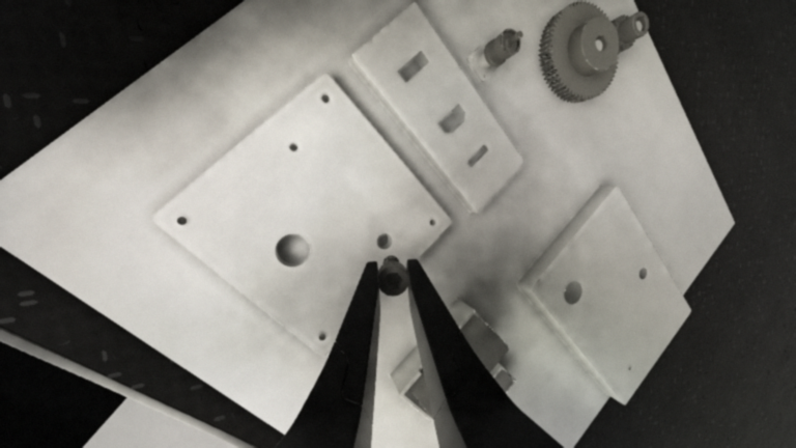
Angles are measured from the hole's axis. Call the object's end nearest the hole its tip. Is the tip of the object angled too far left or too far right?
Too far right
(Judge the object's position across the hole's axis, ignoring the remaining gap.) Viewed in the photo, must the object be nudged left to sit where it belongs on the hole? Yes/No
No
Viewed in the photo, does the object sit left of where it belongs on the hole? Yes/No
Yes
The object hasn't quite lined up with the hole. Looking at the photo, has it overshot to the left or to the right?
It has overshot to the left.
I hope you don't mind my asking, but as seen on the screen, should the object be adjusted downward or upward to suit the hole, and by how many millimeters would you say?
Upward, 7.4 mm
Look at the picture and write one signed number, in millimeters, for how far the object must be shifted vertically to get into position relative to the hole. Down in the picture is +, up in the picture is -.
-7.4 mm
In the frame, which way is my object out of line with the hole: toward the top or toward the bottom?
bottom
